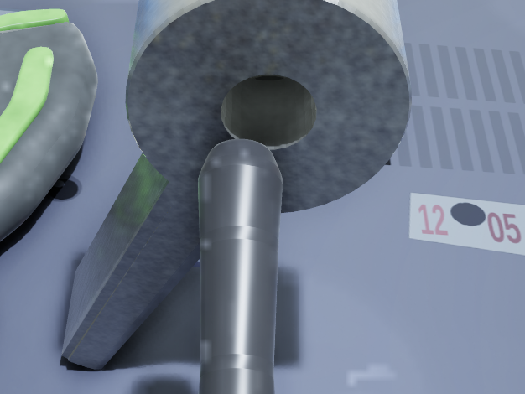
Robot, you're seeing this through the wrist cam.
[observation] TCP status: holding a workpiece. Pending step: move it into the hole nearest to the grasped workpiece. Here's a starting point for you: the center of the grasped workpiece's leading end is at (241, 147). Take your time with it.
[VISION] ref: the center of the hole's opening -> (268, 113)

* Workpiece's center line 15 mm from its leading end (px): (238, 269)
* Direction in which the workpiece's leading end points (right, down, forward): [0.00, -0.90, 0.44]
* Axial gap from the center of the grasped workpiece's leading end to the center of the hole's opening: 3 mm
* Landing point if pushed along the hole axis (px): (241, 133)
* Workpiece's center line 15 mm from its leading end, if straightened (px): (239, 244)
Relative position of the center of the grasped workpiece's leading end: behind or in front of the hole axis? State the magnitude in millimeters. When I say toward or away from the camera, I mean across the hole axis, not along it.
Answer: Behind, 3 mm
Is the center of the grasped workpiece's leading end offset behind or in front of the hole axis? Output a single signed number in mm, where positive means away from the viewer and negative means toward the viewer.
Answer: 3
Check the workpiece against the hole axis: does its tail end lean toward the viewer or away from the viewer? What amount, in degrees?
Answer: Away, 17 degrees
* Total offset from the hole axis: 4 mm
